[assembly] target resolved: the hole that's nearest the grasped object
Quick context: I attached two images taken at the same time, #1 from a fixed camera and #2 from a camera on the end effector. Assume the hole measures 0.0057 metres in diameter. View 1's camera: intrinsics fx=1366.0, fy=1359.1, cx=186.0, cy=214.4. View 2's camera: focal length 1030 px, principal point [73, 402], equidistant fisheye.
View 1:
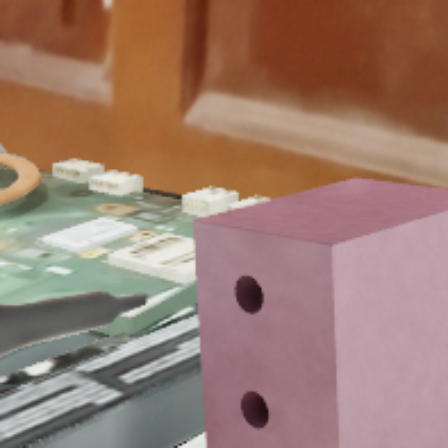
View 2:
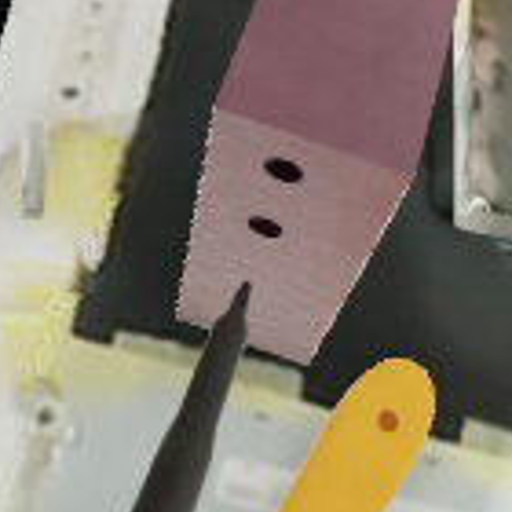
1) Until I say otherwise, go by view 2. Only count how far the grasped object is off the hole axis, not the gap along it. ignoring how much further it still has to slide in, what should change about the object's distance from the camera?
make it farther
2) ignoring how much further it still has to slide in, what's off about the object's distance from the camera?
it's too close
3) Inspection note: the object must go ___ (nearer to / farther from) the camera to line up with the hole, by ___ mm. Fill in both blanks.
Farther from, 4.0 mm
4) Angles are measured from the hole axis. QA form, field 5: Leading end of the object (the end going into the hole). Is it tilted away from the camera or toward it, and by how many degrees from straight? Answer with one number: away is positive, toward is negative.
4°
